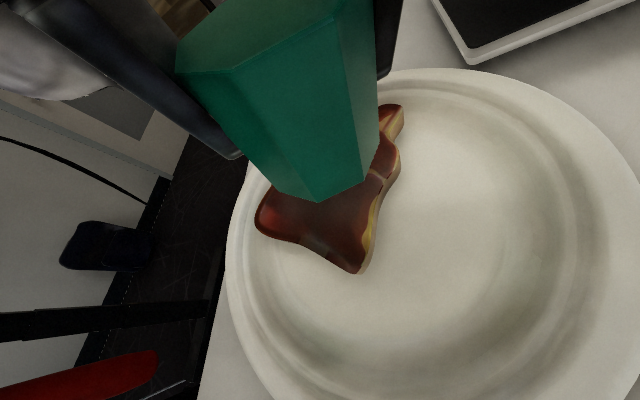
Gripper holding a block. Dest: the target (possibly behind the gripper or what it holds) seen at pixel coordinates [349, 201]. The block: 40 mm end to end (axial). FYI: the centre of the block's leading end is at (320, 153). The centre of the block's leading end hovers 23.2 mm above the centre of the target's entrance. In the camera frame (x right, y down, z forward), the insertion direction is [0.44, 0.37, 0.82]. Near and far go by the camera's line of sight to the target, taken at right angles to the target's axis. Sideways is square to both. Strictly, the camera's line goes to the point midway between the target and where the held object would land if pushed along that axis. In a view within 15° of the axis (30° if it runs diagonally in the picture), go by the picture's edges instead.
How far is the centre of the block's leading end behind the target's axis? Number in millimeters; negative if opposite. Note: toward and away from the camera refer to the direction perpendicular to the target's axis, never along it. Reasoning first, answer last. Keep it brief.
Bottom at (320, 153), target at (349, 201)
Gap along the axis ≈ 23.2 mm
Pushed straight in, it lands at (343, 182)
Its miss has a component of 19.1 px away from the viewer
Scale that way ≈ 1.94 px/mm
Offset = 19.1 / 1.94 = 9.8 mm
Final answer: 9.8
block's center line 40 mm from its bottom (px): (259, 9)
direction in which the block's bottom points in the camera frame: [0.29, 0.46, 0.84]
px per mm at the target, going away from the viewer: 2.1
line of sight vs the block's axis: 45°
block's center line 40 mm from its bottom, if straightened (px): (227, 34)
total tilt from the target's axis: 11°
